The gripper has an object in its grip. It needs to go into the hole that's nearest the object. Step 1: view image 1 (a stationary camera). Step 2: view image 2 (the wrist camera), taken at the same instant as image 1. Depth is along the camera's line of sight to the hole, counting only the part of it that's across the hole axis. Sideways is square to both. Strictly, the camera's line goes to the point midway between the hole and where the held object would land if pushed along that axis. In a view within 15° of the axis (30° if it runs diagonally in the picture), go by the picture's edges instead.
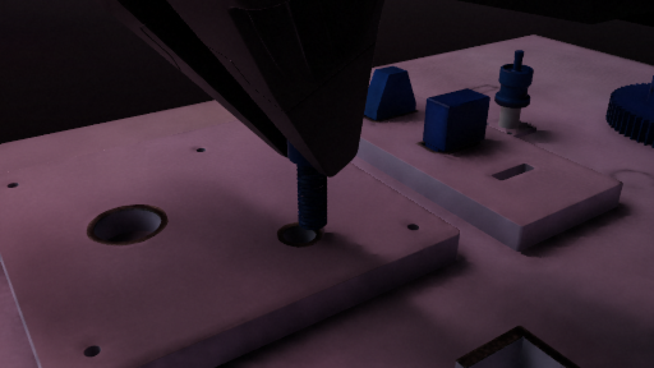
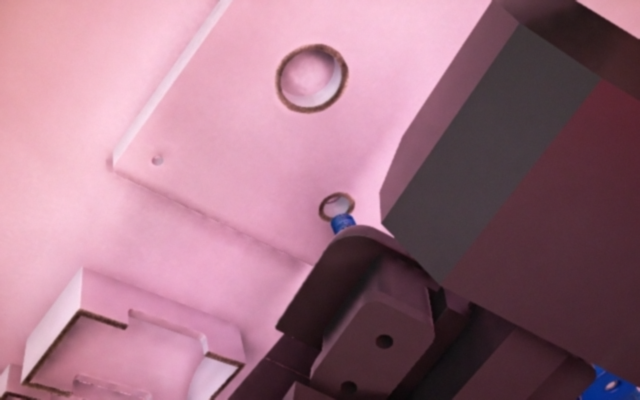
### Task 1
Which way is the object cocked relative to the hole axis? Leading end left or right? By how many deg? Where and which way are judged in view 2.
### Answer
1 degree right
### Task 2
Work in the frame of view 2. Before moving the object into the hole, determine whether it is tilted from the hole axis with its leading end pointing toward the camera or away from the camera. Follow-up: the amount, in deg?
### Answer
0 degrees
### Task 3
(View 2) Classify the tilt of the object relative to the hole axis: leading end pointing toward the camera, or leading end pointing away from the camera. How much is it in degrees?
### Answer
0 degrees
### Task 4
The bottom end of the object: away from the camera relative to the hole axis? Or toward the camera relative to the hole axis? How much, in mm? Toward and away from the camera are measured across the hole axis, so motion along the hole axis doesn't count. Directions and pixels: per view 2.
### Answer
3.7 mm away
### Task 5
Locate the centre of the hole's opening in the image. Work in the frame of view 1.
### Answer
(299, 234)
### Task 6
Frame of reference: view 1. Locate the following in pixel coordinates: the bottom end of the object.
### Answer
(312, 222)
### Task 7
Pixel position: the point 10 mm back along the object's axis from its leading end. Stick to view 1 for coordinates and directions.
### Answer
(312, 190)
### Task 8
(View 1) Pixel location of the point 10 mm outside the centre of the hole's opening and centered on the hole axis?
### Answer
(299, 202)
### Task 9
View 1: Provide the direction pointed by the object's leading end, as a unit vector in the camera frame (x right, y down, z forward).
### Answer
[0.00, 0.88, 0.47]
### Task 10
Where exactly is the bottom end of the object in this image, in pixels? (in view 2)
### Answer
(342, 222)
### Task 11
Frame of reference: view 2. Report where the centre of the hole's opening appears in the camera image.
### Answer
(336, 207)
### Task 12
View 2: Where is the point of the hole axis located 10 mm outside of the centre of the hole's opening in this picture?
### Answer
(345, 225)
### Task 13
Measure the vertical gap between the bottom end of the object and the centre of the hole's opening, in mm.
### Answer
3.8
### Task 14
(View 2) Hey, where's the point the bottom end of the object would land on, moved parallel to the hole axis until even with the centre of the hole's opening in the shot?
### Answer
(339, 215)
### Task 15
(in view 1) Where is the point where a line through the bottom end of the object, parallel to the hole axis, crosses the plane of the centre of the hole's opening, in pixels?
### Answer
(312, 234)
